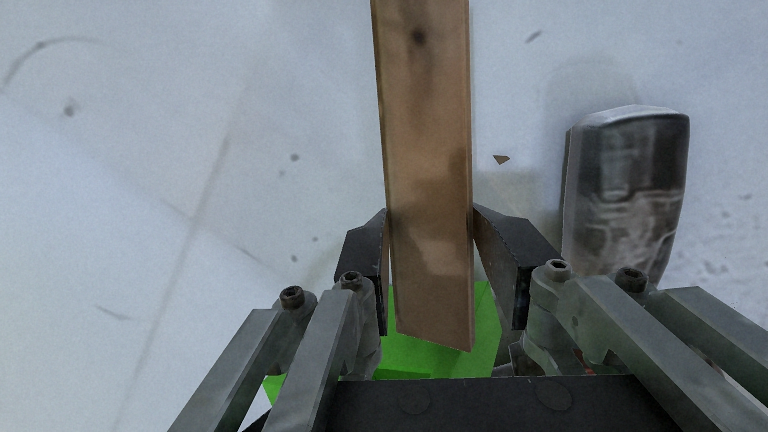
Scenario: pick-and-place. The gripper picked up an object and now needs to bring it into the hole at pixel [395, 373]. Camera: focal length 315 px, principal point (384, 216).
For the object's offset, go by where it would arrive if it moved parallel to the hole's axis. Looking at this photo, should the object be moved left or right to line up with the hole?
It should be moved left.
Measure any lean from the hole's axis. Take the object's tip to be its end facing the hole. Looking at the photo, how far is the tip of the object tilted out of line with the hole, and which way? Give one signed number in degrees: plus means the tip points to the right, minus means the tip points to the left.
-13°
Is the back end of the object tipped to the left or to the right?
right
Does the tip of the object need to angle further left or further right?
Further right
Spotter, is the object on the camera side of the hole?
Yes
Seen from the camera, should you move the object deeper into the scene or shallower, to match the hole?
Deeper
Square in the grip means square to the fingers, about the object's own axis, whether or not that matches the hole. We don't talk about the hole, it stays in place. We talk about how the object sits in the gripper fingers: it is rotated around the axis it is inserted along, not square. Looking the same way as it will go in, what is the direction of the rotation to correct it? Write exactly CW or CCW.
CCW
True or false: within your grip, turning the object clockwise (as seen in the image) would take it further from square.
True
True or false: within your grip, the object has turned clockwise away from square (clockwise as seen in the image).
True
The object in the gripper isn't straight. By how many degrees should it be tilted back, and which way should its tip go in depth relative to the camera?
3°, tip toward the camera
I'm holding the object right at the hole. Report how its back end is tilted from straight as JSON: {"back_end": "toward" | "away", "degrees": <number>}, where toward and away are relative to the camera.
{"back_end": "toward", "degrees": 3}
